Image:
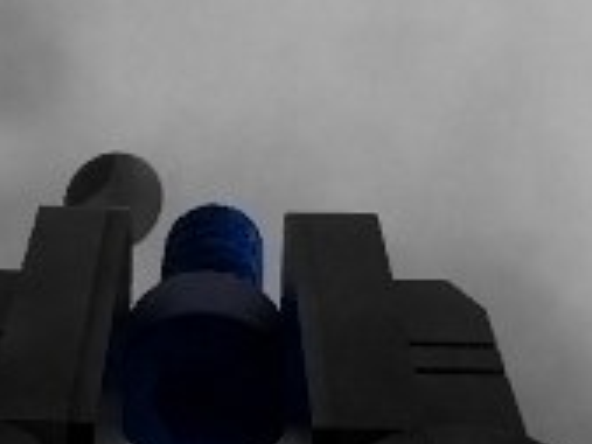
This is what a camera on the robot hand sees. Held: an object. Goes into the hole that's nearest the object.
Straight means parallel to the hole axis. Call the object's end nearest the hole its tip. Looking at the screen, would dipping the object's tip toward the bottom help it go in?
Yes
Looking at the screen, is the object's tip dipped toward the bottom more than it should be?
No
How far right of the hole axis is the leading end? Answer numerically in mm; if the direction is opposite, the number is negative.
4.3
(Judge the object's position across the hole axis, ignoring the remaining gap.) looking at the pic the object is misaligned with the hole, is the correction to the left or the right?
to the left
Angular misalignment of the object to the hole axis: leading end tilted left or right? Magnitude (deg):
Right, 22°
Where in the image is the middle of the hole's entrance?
x=113, y=202
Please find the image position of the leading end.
x=214, y=250
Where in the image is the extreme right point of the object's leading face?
x=264, y=251
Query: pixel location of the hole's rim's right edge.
x=161, y=197
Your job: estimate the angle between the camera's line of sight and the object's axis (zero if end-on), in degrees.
21°
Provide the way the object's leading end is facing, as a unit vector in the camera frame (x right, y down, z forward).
[0.03, -0.16, 0.99]
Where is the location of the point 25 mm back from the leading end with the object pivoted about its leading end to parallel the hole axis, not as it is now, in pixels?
x=331, y=360
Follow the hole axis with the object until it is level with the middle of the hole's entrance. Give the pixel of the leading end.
x=159, y=199
